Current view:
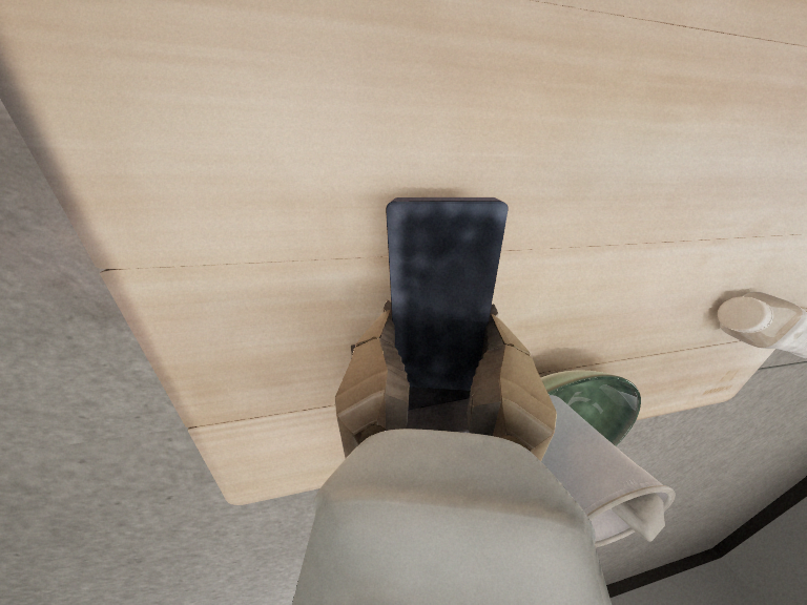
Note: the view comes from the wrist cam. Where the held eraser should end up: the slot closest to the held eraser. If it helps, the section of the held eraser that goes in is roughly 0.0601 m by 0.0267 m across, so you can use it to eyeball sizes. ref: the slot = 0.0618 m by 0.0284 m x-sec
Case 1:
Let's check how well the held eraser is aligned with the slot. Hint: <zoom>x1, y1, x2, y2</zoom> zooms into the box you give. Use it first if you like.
<zoom>320, 160, 630, 470</zoom>
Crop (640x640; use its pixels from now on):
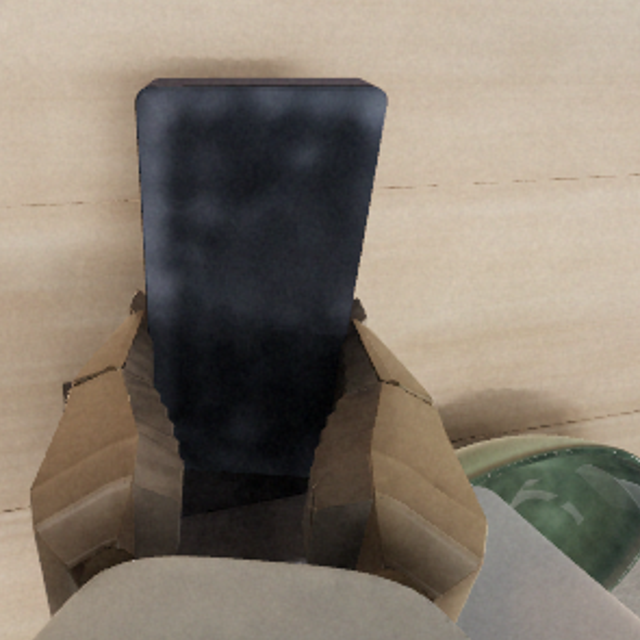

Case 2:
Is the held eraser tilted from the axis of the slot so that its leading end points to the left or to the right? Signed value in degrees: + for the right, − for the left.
0.8

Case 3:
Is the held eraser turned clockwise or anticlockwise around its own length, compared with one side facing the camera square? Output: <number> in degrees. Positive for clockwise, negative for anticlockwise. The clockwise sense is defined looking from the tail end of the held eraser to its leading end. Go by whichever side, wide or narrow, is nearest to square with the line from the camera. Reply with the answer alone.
-2.8

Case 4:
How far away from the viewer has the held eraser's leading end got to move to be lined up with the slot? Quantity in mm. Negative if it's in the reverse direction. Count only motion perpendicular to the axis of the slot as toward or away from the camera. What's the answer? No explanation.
-7.8

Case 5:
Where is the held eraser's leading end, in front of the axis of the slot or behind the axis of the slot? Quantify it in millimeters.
7.8 mm behind

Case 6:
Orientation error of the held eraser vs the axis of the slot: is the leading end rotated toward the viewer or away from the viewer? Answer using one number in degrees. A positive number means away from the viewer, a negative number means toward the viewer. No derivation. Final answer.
-4.6

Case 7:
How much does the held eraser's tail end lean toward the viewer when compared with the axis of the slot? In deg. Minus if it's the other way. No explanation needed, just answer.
-4.6

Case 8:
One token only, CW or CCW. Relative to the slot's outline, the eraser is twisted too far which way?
CW

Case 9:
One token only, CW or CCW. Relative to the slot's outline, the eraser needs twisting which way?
CCW
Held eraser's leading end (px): (237, 449)
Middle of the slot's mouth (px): (236, 473)
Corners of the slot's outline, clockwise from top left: (145, 459), (300, 432), (332, 488), (161, 521)
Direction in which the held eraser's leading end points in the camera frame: [0.00, 0.90, 0.43]
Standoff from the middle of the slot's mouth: 4.2 mm
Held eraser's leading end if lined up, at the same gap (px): (237, 465)
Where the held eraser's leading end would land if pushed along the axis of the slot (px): (236, 457)
